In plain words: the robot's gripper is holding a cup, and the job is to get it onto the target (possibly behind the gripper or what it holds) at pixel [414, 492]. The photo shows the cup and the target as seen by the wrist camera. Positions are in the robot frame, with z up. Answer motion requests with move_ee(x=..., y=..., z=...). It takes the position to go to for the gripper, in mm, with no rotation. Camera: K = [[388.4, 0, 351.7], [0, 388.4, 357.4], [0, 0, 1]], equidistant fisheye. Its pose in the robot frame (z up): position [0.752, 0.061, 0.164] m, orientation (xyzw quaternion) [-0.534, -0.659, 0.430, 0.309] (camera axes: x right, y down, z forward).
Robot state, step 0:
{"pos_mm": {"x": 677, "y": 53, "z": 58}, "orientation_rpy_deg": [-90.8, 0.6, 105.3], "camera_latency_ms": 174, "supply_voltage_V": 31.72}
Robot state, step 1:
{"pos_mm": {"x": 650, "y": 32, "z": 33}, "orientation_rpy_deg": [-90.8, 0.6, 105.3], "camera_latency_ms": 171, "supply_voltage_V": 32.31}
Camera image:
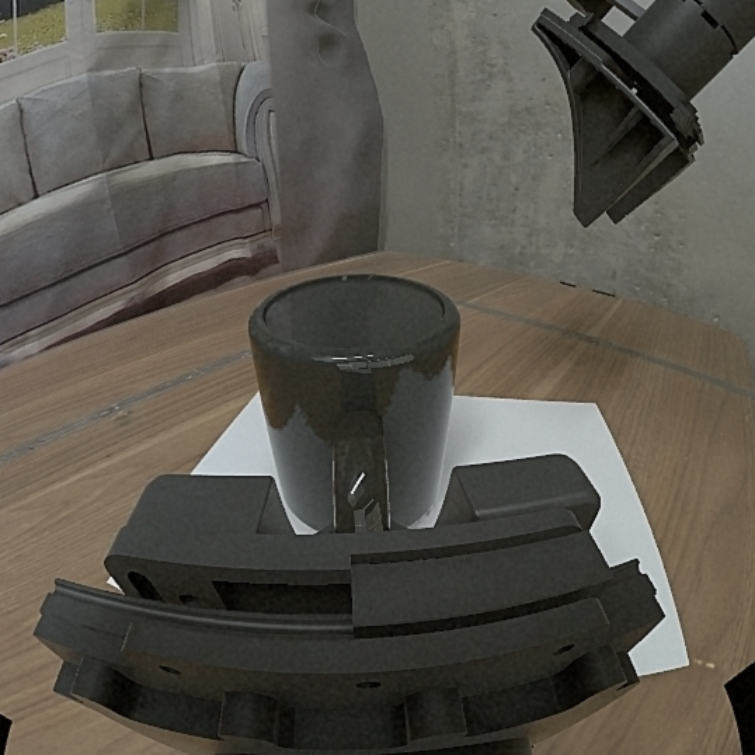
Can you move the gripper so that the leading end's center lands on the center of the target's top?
move_ee(x=654, y=64, z=27)
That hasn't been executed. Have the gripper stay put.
move_ee(x=650, y=32, z=33)
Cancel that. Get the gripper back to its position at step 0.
move_ee(x=677, y=53, z=58)
